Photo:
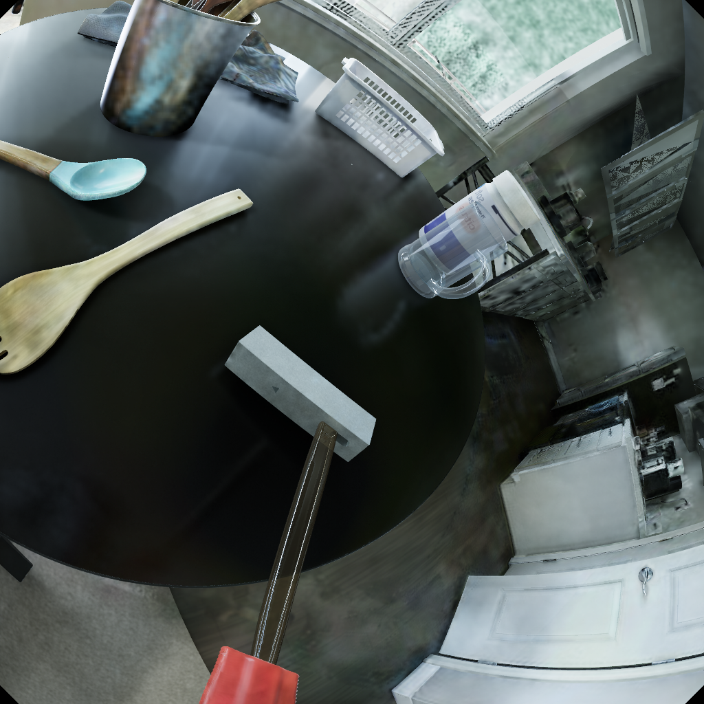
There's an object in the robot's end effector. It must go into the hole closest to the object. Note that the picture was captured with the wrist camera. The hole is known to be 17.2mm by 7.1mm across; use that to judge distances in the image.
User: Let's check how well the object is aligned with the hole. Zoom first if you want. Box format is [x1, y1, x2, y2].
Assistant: [280, 390, 380, 490]
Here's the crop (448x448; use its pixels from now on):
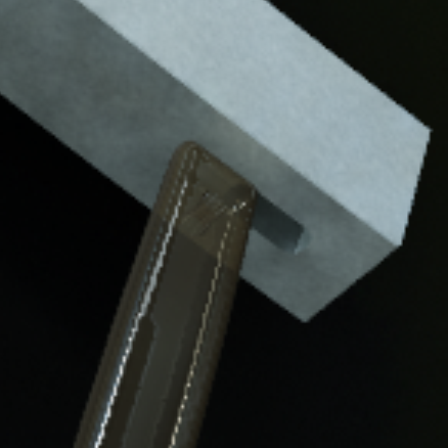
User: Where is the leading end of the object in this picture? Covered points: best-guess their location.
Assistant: (216, 169)
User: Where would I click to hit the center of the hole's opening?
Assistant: (266, 219)
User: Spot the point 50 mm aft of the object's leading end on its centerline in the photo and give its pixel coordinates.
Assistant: (162, 361)
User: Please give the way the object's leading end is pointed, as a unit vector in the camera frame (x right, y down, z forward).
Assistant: [0.09, -0.34, 0.94]
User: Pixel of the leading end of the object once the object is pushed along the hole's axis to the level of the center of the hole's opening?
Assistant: (219, 162)
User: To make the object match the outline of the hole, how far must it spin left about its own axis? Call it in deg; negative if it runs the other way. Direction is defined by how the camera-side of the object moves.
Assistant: 1
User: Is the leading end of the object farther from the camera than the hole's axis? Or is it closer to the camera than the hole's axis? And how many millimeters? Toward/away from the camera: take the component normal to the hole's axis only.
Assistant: closer, 7.5 mm
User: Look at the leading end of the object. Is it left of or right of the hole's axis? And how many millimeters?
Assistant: left, 11.0 mm
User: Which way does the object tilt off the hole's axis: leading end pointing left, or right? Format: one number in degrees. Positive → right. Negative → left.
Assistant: -5
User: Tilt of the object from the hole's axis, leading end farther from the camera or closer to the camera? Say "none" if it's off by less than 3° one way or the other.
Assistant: farther
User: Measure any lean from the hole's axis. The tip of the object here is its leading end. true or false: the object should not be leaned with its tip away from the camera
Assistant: true
